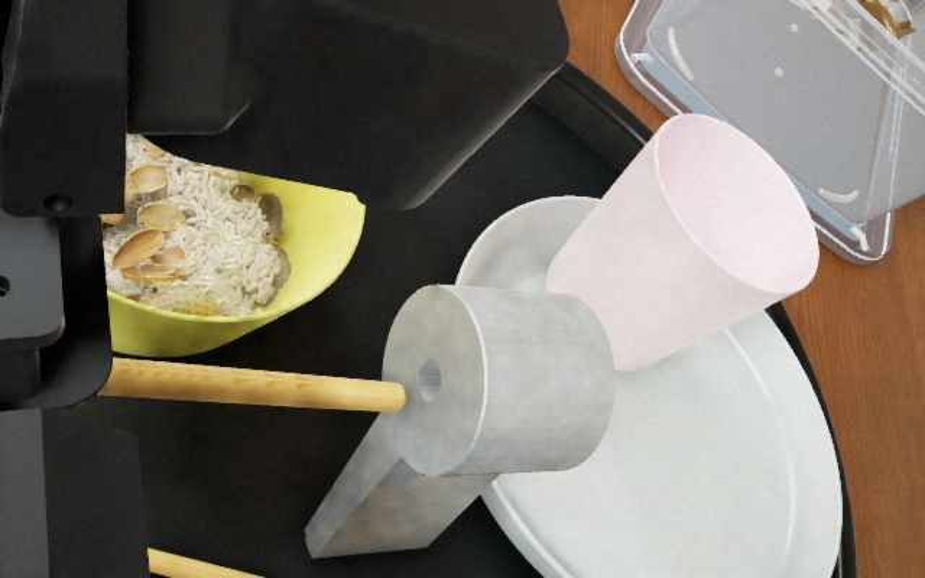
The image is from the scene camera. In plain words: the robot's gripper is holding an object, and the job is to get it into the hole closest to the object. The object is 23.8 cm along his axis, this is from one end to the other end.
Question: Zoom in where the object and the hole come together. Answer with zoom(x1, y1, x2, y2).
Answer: zoom(270, 310, 480, 520)
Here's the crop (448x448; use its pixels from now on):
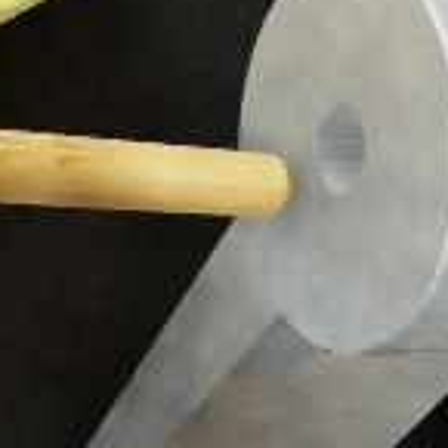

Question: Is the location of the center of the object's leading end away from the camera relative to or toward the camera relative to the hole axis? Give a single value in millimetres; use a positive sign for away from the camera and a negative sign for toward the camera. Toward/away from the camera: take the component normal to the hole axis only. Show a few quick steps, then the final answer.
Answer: Leading end at [275, 186], hole at [340, 148]
Gap along the axis ≈ 10.4 mm
Pushed straight in, it lands at [351, 186]
Its miss has a component of 11.4 px toward the camera
Scale that way ≈ 4.6 px/mm
Offset = 11.4 / 4.6 = 2.5 mm
So: -2.5

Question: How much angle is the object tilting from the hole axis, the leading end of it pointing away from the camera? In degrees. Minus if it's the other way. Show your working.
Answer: Leading end at [275, 186]
20 mm back along its center line: [128, 175]
If it were straight, that would be at [120, 186]
The difference has a component of 7.2 px toward the camera
At about 4.23 px/mm, that's 7.2 / 4.23 = 1.7 mm
Its tail end leans asin(1.7 / 20) = 5° that way, so its leading end points away from the camera
So: 5

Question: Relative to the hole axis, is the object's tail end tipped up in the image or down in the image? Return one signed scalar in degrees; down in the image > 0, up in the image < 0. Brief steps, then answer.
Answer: Leading end at [275, 186]
20 mm back along its center line: [128, 175]
If it were straight, that would be at [120, 186]
The difference has a component of 11.7 px up in the image
At about 9.14 px/mm, that's 11.7 / 9.14 = 1.3 mm
Its tail end leans asin(1.3 / 20) = 4° that way, so its leading end points down in the image
So: -4
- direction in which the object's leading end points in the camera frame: [0.77, 0.12, 0.62]
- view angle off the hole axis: 57°
